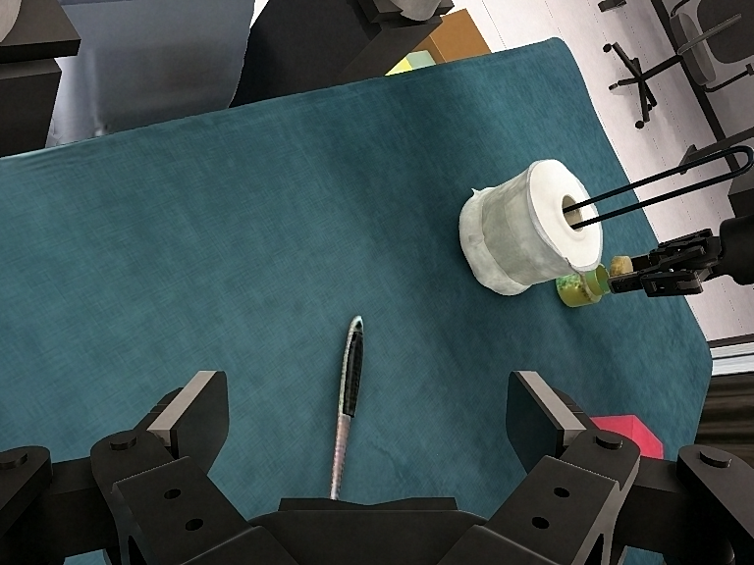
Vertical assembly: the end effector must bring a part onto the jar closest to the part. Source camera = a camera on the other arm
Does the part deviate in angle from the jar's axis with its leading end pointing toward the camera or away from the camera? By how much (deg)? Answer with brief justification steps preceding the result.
If it were straight, the part would be seen about 68° from end-on
It's seen about 74° from end-on
Its rear end leans 74 - 68 = 6° away from the camera, so its leading end points toward the camera
Answer: toward, 6°
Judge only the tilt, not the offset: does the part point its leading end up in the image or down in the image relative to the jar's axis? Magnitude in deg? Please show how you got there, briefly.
Leading end at (615, 274)
10 mm back along its center line: (624, 274)
If it were straight, that would be at (623, 272)
The difference has a component of 1.9 px down in the image
At about 0.79 px/mm, that's 1.9 / 0.79 = 2.4 mm
Its rear end leans asin(2.4 / 10) = 14° that way, so its leading end points up in the image
Answer: up, 14°
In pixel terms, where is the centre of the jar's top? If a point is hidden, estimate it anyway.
(603, 278)
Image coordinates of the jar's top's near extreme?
(596, 280)
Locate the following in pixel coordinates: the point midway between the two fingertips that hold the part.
(619, 276)
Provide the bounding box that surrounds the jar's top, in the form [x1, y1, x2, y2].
[594, 263, 611, 293]
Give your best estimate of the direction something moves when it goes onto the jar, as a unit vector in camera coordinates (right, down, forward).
[-0.62, 0.26, 0.74]
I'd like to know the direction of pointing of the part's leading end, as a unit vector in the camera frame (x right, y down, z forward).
[-0.73, 0.03, 0.68]
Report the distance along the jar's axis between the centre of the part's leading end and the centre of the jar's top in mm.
17.0 mm
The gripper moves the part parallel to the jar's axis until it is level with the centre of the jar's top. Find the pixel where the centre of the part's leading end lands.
(602, 278)
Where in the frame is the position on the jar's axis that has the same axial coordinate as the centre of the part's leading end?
(615, 274)
